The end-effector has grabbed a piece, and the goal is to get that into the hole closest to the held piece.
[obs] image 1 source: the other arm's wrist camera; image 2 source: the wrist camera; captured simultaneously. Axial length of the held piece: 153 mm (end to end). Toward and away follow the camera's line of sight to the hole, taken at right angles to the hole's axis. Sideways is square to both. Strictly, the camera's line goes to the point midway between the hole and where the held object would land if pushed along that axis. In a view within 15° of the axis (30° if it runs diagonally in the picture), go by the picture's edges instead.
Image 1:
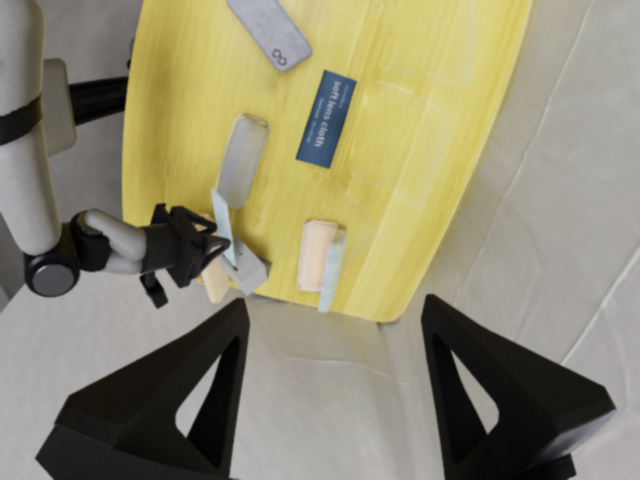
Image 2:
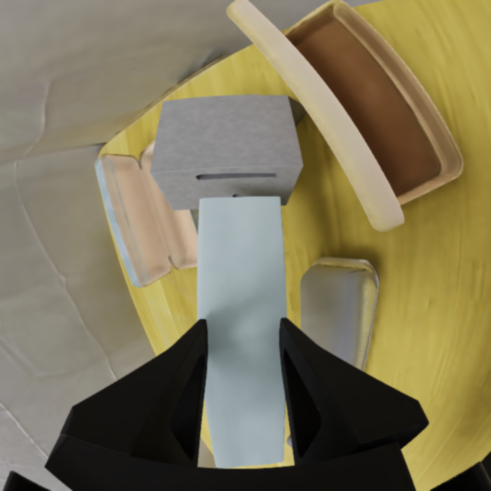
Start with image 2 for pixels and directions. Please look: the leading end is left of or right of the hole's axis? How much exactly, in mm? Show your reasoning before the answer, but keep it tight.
Leading end at [240, 197], hole at [236, 175]
Gap along the axis ≈ 13.3 mm
Pushed straight in, it lands at [239, 175]
Its miss has a component of 2.8 px right
Scale that way ≈ 1.86 px/mm
Offset = 2.8 / 1.86 = 1.5 mm
Answer: 1.5 mm right
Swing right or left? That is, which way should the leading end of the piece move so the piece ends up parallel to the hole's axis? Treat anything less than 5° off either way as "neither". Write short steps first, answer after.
Leading end at [240, 197]
50 mm back along its center line: [243, 296]
If it were straight, that would be at [245, 296]
The difference has a component of 2.4 px left
At about 2.12 px/mm, that's 2.4 / 2.12 = 1.1 mm
Its tail end leans asin(1.1 / 50) = 1° that way, so its leading end points right
Answer: neither
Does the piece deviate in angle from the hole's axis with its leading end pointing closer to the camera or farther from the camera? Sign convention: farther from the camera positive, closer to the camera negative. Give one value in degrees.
-5
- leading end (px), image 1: [227, 257]
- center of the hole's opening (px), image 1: [229, 262]
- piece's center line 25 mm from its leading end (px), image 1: [226, 249]
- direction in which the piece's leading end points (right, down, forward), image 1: [-0.16, 0.58, 0.80]
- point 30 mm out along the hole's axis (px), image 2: [239, 227]
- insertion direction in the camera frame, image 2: [-0.05, -0.97, 0.26]
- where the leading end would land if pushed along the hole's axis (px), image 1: [229, 261]
